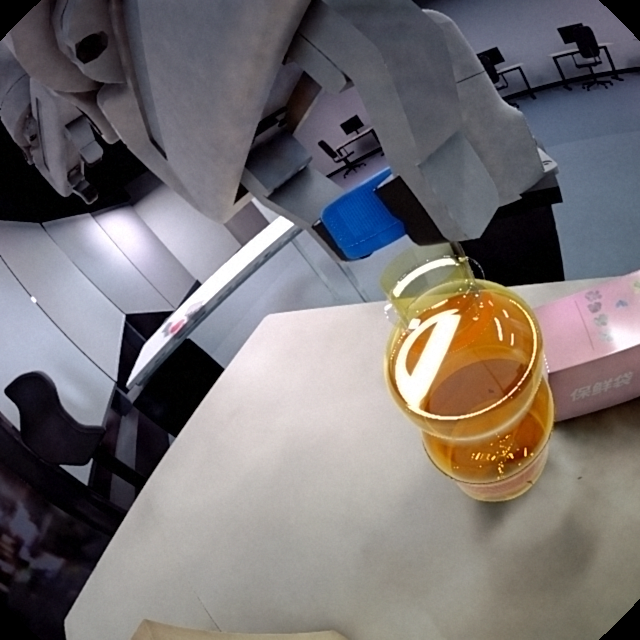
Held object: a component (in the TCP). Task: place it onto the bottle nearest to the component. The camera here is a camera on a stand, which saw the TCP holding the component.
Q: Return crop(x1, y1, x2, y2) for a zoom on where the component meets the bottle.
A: crop(320, 140, 520, 340)
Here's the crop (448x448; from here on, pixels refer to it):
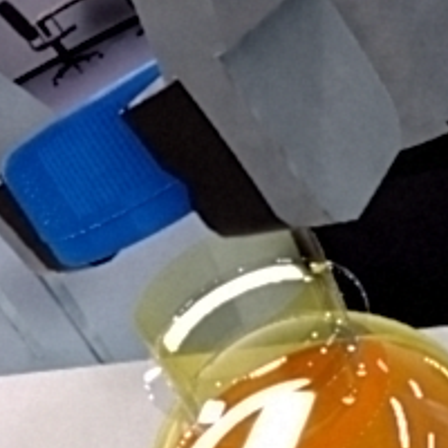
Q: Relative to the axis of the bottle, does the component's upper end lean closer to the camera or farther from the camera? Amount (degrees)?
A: farther, 10°
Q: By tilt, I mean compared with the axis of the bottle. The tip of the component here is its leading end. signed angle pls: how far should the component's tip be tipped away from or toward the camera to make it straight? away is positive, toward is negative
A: +10°
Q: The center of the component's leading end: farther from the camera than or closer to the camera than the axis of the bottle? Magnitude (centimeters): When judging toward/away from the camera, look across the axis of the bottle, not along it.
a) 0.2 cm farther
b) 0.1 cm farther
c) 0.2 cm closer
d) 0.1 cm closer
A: a
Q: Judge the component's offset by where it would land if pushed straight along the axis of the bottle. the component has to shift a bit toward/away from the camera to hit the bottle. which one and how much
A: toward, 2 mm
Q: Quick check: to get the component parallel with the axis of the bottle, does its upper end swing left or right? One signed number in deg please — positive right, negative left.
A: 1
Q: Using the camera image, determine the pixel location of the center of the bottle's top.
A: (242, 315)
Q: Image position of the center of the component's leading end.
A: (161, 202)
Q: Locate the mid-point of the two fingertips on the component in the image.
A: (198, 231)
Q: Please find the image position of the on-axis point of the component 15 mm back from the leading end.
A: (91, 95)
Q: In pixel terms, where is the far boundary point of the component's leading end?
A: (153, 185)
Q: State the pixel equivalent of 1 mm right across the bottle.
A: 7.7
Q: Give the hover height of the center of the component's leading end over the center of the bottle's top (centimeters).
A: 1.8 cm
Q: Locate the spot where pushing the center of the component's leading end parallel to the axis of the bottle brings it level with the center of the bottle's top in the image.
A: (224, 314)
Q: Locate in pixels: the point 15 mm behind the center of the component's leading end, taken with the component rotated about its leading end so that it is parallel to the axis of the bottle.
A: (94, 95)
